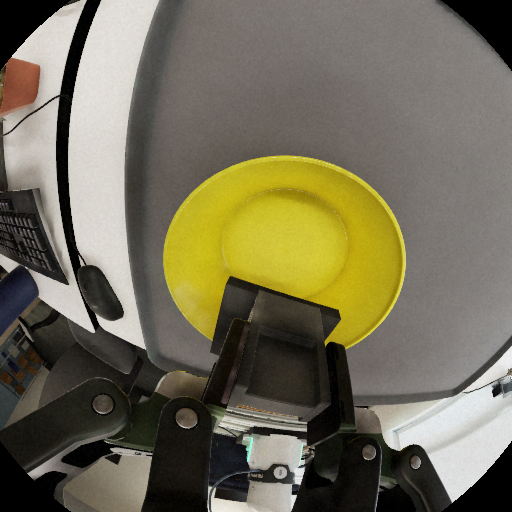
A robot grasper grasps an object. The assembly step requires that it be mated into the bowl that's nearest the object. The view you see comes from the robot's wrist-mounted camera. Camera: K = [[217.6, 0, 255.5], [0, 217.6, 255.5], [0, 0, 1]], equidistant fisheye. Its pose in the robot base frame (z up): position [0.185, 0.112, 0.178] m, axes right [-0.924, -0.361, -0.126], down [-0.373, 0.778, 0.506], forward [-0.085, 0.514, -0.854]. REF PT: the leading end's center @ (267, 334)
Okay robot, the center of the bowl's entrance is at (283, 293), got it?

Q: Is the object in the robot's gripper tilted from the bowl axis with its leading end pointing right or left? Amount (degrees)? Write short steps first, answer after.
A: Leading end at (267, 334)
50 mm back along its center line: (254, 415)
If it were straight, that would be at (256, 419)
The difference has a component of 2.3 px left
At about 2.39 px/mm, that's 2.3 / 2.39 = 1.0 mm
Its tail end leans asin(1.0 / 50) = 1° that way, so its leading end points right
Final answer: Right, 1 deg
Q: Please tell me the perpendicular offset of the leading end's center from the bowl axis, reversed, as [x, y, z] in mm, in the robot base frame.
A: [-7.1, -3.7, 0.0]
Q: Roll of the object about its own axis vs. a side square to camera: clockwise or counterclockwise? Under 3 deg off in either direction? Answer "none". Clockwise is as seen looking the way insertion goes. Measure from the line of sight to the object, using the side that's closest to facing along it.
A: Clockwise
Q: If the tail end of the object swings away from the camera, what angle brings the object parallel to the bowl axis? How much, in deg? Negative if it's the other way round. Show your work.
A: If it were straight, the object would be seen about 51° from end-on
It's seen about 45° from end-on
Its tail end leans 51 - 45 = 6° toward the camera, so its leading end points away from the camera
Final answer: 6
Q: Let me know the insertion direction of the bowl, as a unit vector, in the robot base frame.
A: [0.00, 0.00, -1.00]
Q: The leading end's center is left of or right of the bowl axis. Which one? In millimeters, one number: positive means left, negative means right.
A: 8.0
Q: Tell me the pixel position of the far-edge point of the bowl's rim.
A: (276, 360)
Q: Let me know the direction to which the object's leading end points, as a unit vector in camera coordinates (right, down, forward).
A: [0.14, -0.41, 0.90]
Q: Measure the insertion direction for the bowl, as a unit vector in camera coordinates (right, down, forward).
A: [0.13, -0.51, 0.85]
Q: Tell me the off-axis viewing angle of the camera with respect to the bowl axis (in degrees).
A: 40 deg
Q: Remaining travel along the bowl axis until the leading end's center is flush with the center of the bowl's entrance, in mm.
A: 36.6 mm
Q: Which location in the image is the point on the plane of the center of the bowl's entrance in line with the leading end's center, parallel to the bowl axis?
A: (272, 293)
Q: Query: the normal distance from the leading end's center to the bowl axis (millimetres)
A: 8.0 mm
